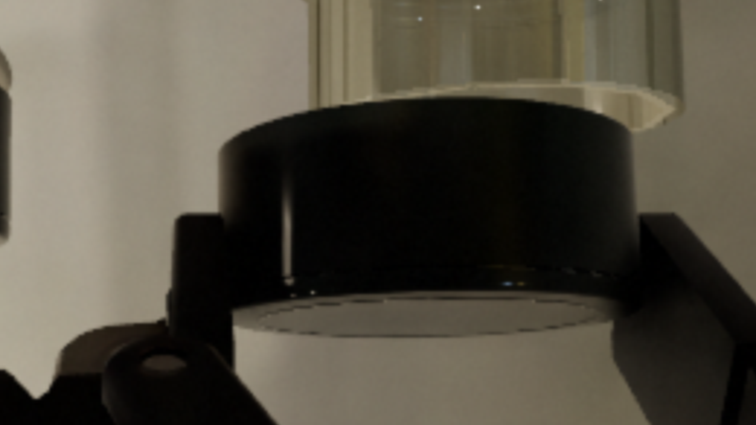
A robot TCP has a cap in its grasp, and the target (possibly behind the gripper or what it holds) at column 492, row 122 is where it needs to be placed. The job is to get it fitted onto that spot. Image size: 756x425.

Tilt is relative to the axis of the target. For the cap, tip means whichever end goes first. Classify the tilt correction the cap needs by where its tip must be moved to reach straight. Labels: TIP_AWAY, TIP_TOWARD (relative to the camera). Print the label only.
TIP_TOWARD
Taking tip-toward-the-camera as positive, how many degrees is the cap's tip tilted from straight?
-4 degrees
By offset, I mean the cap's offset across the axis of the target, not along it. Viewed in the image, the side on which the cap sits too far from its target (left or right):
Left
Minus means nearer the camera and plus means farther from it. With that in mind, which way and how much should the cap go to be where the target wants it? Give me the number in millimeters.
+8.9 mm
